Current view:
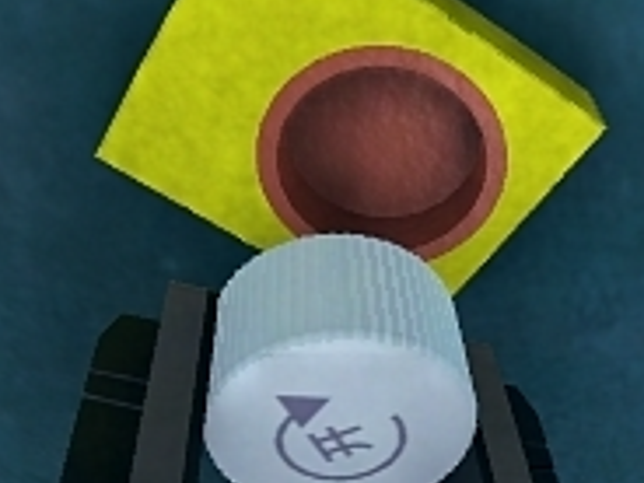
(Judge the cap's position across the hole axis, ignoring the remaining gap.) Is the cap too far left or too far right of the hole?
left
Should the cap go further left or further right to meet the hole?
right
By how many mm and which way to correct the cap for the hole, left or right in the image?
4 mm right
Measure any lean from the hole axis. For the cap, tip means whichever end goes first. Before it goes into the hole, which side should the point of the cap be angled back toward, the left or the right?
It should be angled back toward the right.
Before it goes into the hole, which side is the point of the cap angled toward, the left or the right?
It's angled toward the left.
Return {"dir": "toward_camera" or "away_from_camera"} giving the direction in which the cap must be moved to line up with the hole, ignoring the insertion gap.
{"dir": "toward_camera"}
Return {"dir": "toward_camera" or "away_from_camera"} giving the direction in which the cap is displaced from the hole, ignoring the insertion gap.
{"dir": "away_from_camera"}
